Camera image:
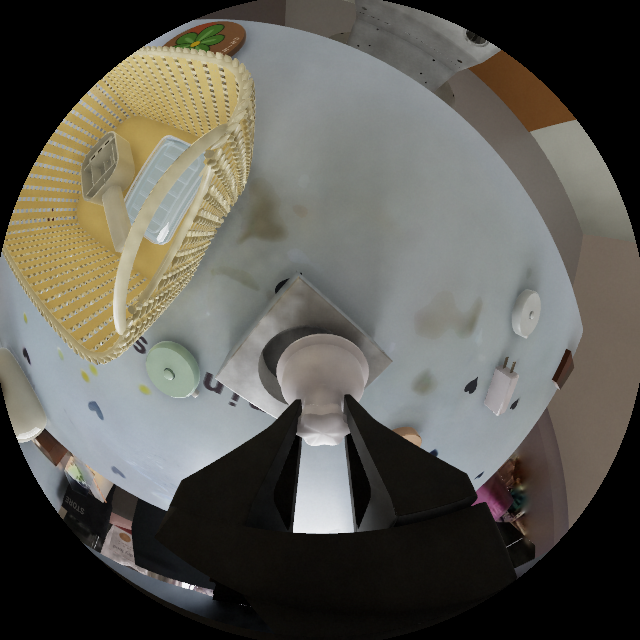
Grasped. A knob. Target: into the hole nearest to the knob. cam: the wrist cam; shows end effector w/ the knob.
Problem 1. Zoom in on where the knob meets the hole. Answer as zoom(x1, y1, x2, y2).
zoom(220, 270, 430, 480)
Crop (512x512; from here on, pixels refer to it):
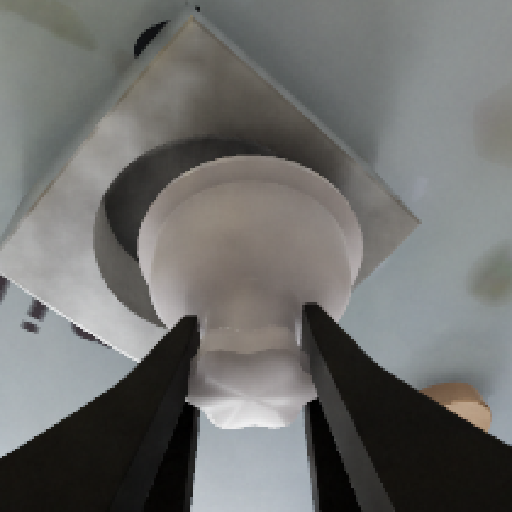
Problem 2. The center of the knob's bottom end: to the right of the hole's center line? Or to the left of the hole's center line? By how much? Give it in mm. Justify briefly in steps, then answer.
Leading end at [250, 251], hole at [209, 245]
Gap along the axis ≈ 5.8 mm
Pushed straight in, it lands at [247, 239]
Its miss has a component of 38.2 px to the right
Scale that way ≈ 4.06 px/mm
Offset = 38.2 / 4.06 = 9.4 mm
=> right, 9.4 mm
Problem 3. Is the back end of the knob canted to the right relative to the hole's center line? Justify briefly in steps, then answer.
Leading end at [250, 251]
30 mm back along its center line: [250, 344]
If it were straight, that would be at [272, 329]
The difference has a component of 24.3 px to the left
At about 5.2 px/mm, that's 24.3 / 5.2 = 4.7 mm
Its back end leans asin(4.7 / 30) = 9° that way, so its leading end points to the right
=> no
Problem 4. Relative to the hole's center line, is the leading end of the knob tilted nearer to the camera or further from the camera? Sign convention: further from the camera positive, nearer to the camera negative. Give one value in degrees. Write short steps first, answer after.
Leading end at [250, 251]
30 mm back along its center line: [250, 344]
If it were straight, that would be at [272, 329]
The difference has a component of 11.1 px further from the camera
At about 3.84 px/mm, that's 11.1 / 3.84 = 2.9 mm
Its back end leans asin(2.9 / 30) = 6° that way, so its leading end points nearer to the camera
=> -6
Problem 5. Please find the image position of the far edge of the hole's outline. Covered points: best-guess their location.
[229, 332]
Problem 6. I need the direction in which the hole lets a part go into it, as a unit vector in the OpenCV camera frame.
[-0.13, -0.29, 0.95]
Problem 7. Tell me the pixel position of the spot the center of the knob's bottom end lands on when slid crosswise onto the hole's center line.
[210, 257]
